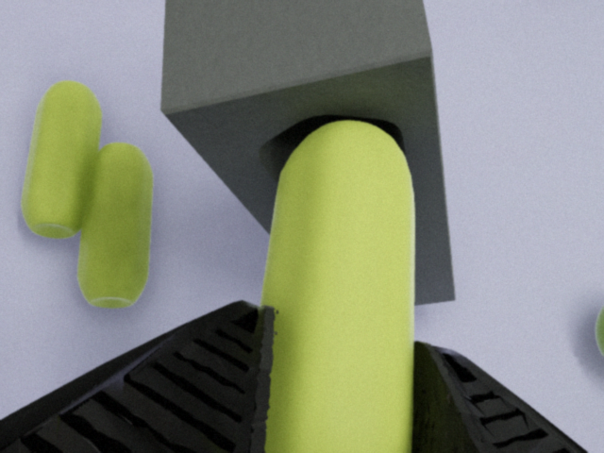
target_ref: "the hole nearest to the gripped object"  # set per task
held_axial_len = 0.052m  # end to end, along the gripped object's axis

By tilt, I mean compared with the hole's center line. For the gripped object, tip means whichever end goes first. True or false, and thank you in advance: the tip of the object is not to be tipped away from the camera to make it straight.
True

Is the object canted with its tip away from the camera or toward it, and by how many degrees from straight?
Tip away from the camera, 7°

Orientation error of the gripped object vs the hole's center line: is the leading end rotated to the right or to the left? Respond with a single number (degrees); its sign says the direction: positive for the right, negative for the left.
9

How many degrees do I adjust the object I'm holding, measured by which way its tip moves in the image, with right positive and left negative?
-9°

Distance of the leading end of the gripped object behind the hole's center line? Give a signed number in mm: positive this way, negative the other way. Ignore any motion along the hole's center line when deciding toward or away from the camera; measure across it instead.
-8

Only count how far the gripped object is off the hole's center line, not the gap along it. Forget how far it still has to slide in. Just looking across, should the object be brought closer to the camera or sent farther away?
farther away

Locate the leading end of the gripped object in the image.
(350, 146)

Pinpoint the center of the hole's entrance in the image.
(333, 156)

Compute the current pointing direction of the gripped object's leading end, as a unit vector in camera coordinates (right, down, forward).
[0.10, -0.87, 0.49]

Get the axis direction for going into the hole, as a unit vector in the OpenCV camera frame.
[-0.06, -0.91, 0.40]

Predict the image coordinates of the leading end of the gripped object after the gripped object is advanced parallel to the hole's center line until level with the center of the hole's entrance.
(348, 129)

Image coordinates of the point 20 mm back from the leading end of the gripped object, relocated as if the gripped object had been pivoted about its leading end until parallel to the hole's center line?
(364, 267)

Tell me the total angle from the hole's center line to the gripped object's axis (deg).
11
